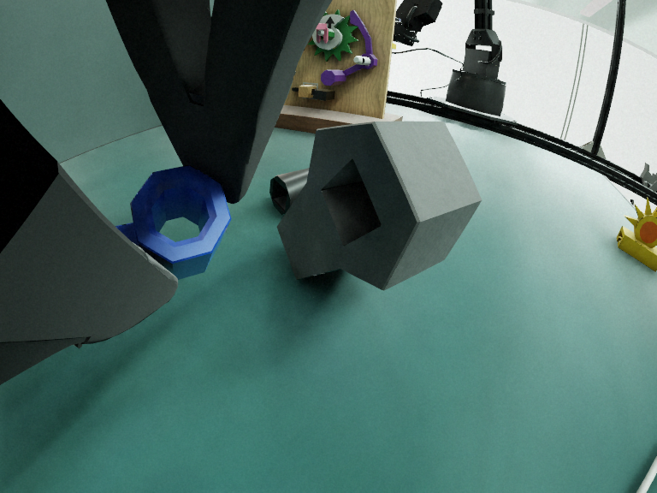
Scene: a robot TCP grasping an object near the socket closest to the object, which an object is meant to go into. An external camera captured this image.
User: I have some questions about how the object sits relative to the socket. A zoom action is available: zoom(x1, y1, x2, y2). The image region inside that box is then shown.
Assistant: zoom(20, 10, 400, 390)
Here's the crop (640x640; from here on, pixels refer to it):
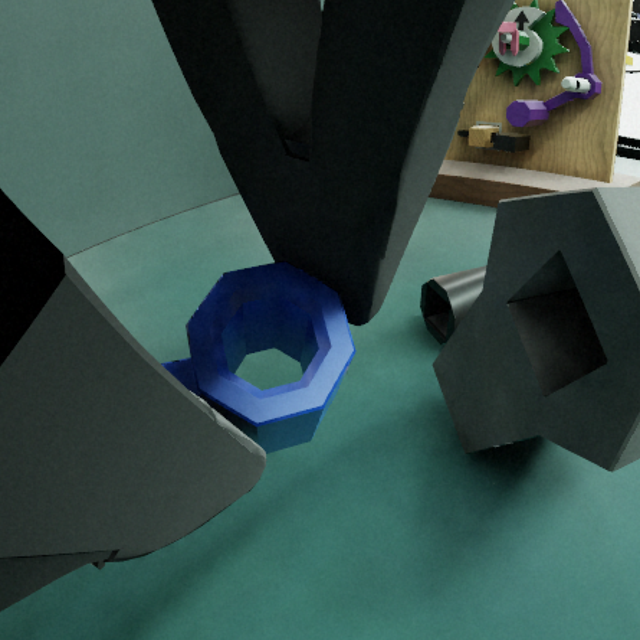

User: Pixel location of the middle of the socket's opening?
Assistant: (551, 328)

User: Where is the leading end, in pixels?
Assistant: (336, 350)

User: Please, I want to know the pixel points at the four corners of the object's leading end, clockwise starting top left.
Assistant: (336, 279), (360, 363), (337, 406), (318, 340)

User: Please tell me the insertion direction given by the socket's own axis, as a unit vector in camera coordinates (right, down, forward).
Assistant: [0.83, -0.27, 0.49]

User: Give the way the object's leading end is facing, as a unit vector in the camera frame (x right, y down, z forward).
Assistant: [0.82, -0.24, 0.52]

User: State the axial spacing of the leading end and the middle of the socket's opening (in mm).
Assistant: 35 mm

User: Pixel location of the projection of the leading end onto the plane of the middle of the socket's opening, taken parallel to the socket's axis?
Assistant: (553, 298)

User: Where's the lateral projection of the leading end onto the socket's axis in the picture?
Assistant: (341, 385)

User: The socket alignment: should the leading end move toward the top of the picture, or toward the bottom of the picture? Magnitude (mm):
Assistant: down, 5 mm

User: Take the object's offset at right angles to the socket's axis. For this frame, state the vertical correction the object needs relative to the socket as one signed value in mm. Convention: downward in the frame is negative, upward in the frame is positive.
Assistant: -5 mm

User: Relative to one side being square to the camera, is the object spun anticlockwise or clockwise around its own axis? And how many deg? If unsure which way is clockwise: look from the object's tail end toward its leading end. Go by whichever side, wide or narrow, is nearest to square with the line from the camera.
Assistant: anticlockwise, 18°

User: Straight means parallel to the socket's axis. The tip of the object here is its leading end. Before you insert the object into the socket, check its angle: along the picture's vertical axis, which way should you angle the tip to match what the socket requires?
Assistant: Up

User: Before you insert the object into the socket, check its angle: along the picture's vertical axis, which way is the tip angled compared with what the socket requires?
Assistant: Down

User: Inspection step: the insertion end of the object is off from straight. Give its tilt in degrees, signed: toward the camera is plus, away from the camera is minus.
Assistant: -2°

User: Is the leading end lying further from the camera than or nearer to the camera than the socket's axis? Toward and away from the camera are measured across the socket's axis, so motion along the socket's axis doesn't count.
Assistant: nearer
